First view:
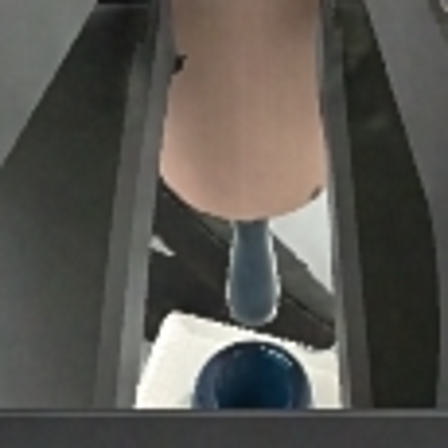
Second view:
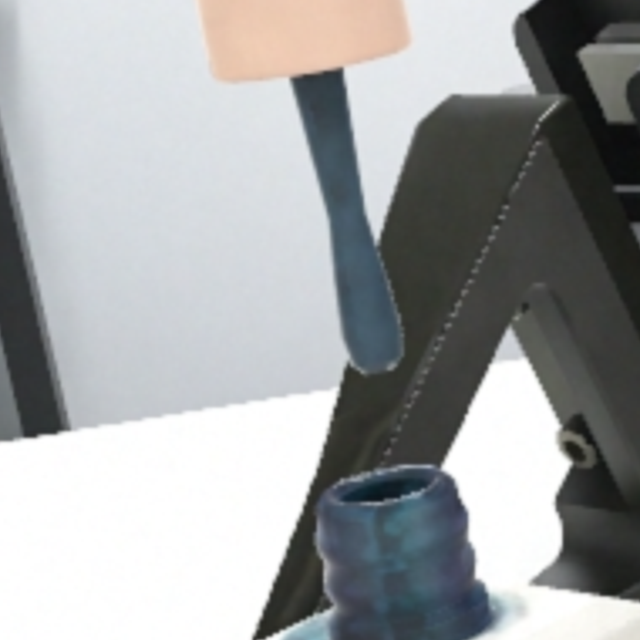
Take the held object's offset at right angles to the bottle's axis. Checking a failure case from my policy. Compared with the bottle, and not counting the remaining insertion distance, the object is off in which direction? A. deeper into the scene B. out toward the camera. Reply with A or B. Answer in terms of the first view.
A
